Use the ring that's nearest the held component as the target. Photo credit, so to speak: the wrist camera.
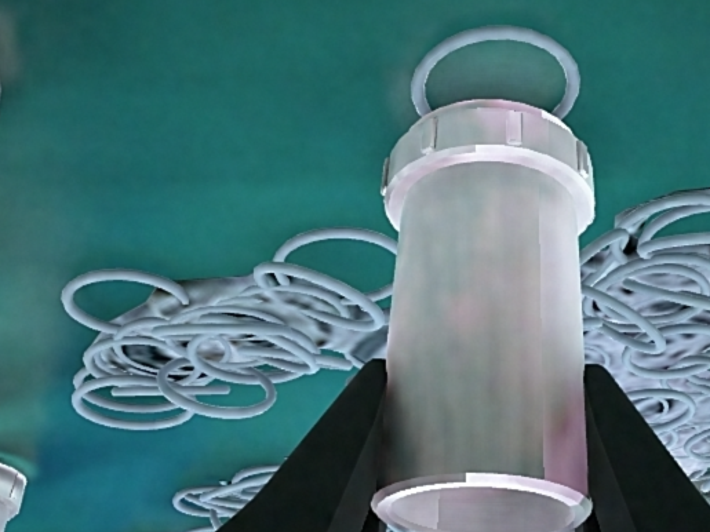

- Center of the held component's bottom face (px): (490, 154)
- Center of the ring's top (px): (495, 93)
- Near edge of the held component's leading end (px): (485, 95)
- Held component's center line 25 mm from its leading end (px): (486, 306)
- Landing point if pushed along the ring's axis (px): (489, 139)
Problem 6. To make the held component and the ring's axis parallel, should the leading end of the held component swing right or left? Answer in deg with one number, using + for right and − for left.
-5
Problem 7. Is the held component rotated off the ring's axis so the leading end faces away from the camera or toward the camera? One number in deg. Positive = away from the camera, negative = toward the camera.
-1
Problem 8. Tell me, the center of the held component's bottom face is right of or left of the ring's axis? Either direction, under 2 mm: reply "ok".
ok
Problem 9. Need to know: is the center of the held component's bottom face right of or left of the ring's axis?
Left
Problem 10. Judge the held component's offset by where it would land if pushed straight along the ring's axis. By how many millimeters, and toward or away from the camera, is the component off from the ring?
10.2 mm away from the camera.
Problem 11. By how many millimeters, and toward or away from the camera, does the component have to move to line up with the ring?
10.2 mm toward the camera.
